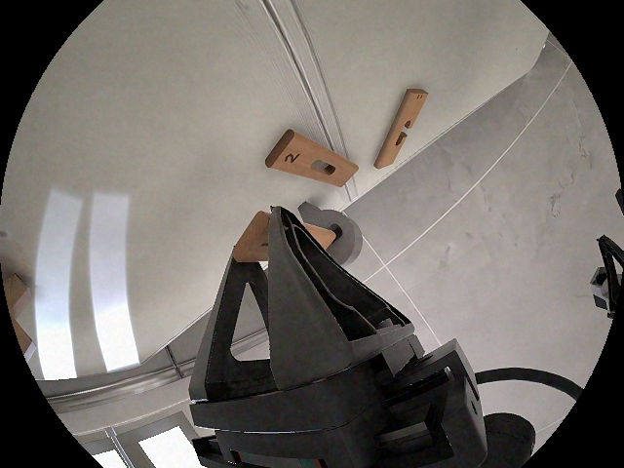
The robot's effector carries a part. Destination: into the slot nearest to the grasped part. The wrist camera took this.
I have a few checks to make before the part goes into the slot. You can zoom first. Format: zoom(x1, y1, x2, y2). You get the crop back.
zoom(190, 160, 350, 320)
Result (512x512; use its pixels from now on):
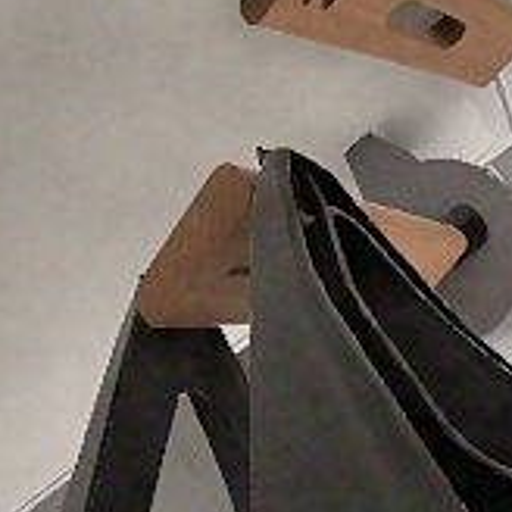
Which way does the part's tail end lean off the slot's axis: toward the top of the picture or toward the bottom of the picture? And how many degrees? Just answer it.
0.7 deg down
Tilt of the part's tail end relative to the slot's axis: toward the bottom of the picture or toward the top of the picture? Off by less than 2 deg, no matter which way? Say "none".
none
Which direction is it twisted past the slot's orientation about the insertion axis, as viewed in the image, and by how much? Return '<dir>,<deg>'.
counterclockwise,11.3
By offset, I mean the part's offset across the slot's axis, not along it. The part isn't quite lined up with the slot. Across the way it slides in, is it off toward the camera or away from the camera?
toward
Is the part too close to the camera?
Yes.
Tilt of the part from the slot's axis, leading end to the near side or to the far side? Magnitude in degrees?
0.6 deg to the far side
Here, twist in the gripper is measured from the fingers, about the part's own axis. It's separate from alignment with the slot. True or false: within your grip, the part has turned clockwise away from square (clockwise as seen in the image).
False
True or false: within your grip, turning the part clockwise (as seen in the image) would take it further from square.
False
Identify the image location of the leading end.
(426, 272)
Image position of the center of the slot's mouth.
(434, 253)
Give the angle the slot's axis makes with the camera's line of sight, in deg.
22.1
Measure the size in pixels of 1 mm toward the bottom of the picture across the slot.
3.7
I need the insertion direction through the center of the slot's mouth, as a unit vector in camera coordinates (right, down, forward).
[0.43, 0.10, 0.90]
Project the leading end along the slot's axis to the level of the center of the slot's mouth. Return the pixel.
(438, 273)
